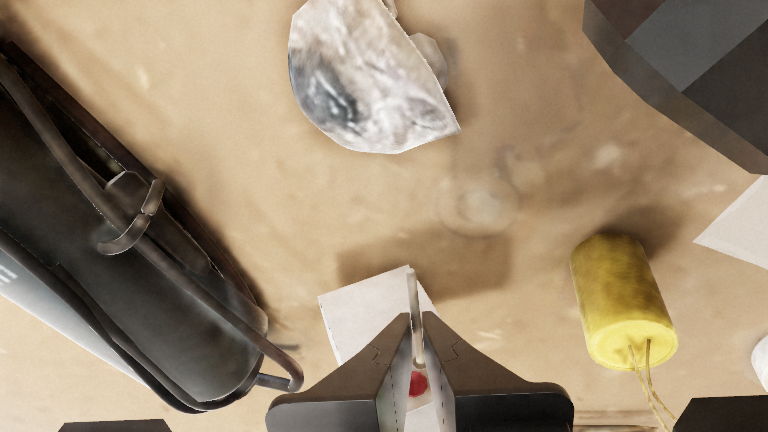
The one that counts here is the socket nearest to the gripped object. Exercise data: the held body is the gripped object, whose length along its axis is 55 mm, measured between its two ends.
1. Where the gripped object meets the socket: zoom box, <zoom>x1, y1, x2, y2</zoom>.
<zoom>380, 310, 480, 410</zoom>
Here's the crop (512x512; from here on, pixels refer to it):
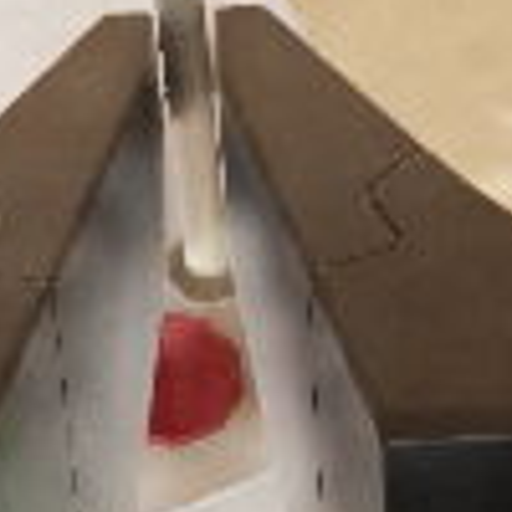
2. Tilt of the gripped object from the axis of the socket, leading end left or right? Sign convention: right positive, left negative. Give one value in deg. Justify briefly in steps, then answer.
Leading end at (209, 279)
30 mm back along its center line: (182, 38)
If it were straight, that would be at (182, 41)
The difference has a component of 0.7 px right
At about 13.17 px/mm, that's 0.7 / 13.17 = 0.1 mm
Its back end leans asin(0.1 / 30) = 0° that way
Final answer: 0
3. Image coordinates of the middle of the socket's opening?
(168, 377)
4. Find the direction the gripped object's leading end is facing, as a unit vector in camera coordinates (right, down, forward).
[0.11, 0.79, 0.60]
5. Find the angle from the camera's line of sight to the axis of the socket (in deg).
34°
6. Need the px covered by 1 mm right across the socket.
11.7
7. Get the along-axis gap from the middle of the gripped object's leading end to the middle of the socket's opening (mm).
11.1 mm
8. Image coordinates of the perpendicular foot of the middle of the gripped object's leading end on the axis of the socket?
(157, 300)
